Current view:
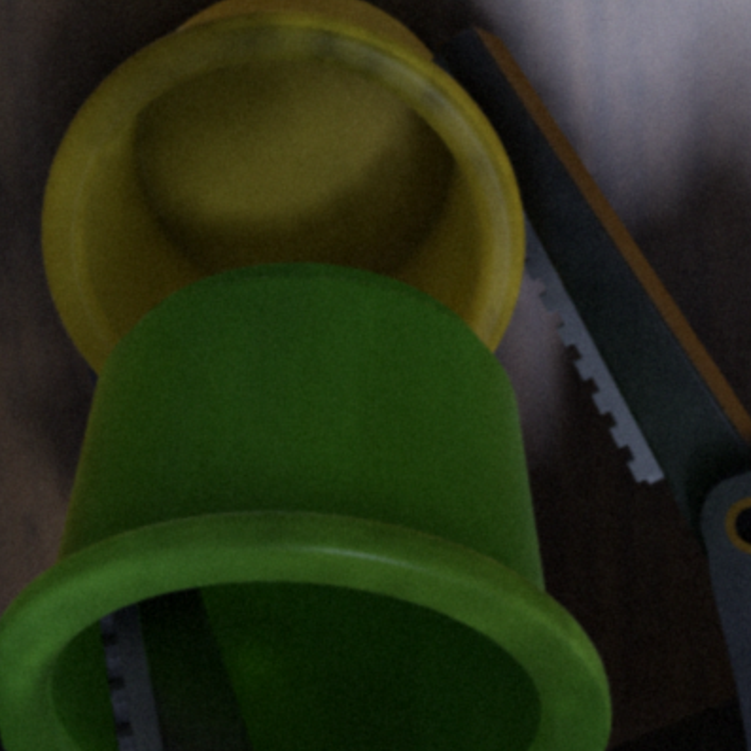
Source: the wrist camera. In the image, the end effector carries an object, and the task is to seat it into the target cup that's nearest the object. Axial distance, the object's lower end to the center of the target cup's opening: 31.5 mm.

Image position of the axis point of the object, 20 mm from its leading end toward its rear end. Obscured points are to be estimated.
(298, 573)
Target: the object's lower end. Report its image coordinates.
(305, 390)
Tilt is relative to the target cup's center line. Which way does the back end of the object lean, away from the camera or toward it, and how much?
Away from the camera, 22 degrees.
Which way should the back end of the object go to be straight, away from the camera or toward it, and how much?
Toward the camera, 22 degrees.
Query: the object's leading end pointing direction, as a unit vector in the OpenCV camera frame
[0.07, -0.65, 0.75]
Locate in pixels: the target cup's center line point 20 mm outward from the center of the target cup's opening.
(270, 332)
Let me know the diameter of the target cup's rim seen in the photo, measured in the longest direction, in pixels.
399 px
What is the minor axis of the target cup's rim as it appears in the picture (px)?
362 px
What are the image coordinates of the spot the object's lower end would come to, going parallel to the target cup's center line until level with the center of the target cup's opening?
(313, 252)
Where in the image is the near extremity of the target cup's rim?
(293, 60)
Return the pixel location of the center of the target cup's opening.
(278, 251)
